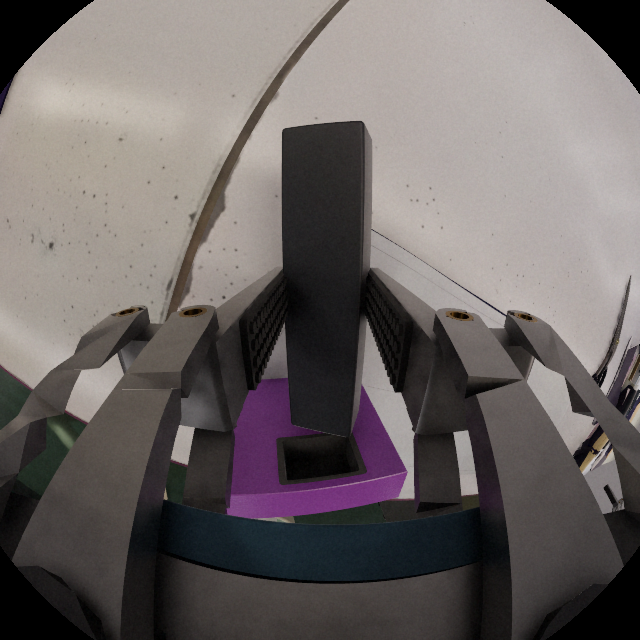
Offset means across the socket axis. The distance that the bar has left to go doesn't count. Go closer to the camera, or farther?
Closer.

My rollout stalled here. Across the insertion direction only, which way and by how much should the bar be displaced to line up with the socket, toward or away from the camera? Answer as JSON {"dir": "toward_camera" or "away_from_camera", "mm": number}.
{"dir": "toward_camera", "mm": 19}

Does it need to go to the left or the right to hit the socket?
left

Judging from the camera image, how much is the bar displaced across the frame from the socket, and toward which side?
4 mm toward the right

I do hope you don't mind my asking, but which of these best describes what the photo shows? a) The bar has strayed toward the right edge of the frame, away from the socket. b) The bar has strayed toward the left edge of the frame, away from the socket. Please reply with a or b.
a

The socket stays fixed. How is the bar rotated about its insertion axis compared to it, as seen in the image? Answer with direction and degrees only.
clockwise 28 degrees

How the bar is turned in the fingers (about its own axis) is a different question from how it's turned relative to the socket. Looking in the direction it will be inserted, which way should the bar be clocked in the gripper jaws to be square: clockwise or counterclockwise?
Counterclockwise

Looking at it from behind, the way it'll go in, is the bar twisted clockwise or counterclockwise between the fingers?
clockwise
